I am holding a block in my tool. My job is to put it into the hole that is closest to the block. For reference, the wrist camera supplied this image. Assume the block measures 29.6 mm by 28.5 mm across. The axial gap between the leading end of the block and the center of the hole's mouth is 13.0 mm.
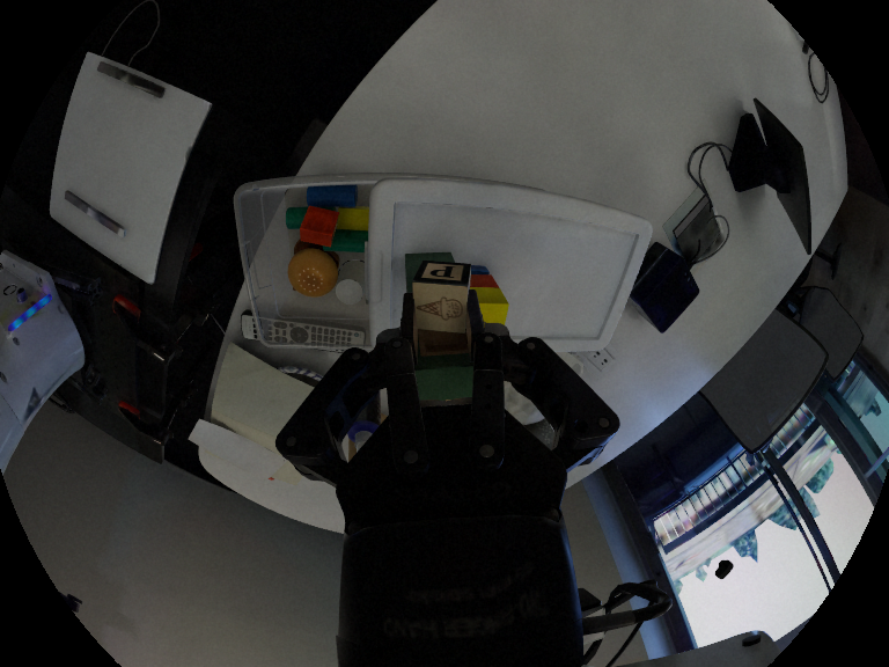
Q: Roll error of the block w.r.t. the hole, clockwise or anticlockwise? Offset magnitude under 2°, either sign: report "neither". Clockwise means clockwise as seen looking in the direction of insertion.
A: clockwise
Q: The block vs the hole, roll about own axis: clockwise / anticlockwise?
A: clockwise
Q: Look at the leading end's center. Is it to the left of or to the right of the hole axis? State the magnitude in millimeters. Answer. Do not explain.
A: left, 4.0 mm
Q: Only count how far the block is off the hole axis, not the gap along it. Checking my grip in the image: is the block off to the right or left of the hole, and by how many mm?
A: Left, 4.0 mm
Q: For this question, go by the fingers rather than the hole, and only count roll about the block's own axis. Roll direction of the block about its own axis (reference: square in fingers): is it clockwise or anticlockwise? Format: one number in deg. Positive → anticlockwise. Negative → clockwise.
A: -10
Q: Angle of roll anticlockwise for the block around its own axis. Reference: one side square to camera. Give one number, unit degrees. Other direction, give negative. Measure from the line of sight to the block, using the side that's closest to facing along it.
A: -8
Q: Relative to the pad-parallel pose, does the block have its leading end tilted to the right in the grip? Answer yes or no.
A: no
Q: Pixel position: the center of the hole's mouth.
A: (448, 335)
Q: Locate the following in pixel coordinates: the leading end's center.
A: (442, 318)
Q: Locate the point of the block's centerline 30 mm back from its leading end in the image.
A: (443, 272)
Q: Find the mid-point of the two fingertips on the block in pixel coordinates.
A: (440, 304)
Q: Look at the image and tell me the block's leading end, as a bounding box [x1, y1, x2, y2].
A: [413, 304, 468, 334]
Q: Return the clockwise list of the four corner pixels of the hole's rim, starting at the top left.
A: (421, 323), (468, 321), (478, 348), (425, 352)
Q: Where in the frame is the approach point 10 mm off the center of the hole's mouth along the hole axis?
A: (449, 322)
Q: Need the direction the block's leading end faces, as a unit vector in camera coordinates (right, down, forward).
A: [-0.02, 0.81, 0.58]
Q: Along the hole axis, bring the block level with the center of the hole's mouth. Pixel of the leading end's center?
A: (442, 335)
